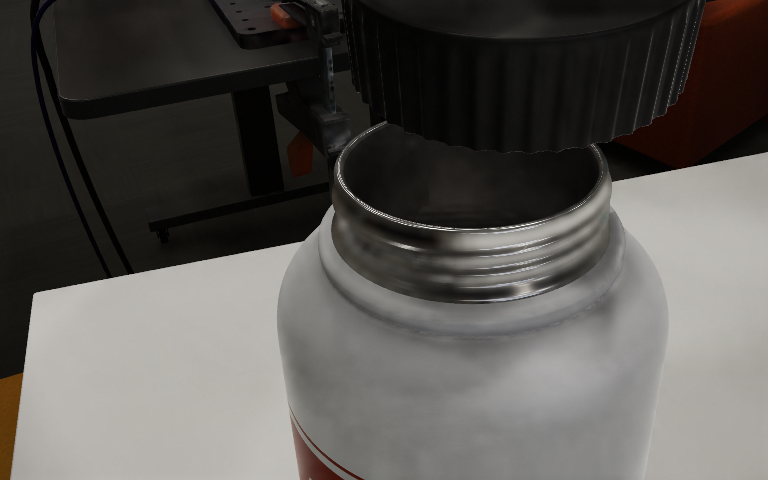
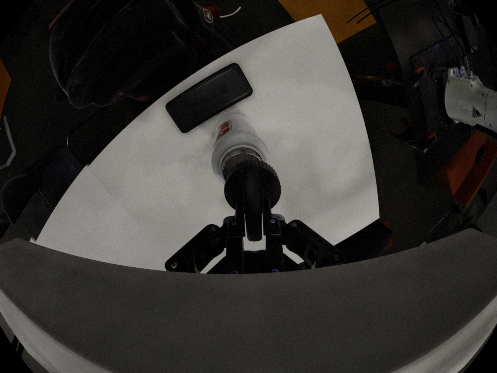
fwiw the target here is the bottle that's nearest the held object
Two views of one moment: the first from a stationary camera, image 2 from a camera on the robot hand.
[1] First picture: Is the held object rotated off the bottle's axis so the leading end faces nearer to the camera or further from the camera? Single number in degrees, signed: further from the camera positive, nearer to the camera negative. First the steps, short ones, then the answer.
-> If it were straight, the held object would be seen about 69° from end-on
It's seen about 62° from end-on
Its back end leans 69 - 62 = 7° nearer to the camera, so its leading end points further from the camera
So: 7
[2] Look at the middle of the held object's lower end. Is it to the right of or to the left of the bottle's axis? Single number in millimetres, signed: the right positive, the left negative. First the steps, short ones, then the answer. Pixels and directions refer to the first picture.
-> Leading end at (514, 63), bottle at (469, 159)
Gap along the axis ≈ 17.8 mm
Pushed straight on, it lands at (511, 141)
Its miss has a component of 42.1 px to the right
Scale that way ≈ 4.68 px/mm
Offset = 42.1 / 4.68 = 9.0 mm
So: 9.0
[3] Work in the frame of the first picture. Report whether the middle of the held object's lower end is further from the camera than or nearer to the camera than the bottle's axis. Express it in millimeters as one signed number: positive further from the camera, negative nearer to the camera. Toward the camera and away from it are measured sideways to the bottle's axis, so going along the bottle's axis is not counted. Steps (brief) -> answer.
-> The first picture: leading end at (514, 63), bottle at (469, 159)
The second picture: leading end at (252, 183), bottle at (243, 172)
Let g be the gap along the axis, d the offset away from the first picture's camera, and s the offset to the right in the first picture
s ≈ 9.0 mm
In the first picture it looks 19.8 mm out along the axis: 0.89 g + 0.46 d - 0.01 s = 19.8
In the second picture it looks 8.4 mm across the axis (right is positive): 1.0 d - 0.06 s = 8.4
Solving: g = 17.7 mm, d = 8.9 mm
So: 8.9
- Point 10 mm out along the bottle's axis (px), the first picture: (469, 115)
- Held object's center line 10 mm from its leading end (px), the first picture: (516, 18)
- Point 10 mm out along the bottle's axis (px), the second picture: (244, 175)
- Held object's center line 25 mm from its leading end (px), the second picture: (252, 194)
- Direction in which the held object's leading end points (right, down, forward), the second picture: [0.00, -0.51, 0.86]
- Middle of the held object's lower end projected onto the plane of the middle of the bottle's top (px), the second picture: (250, 177)
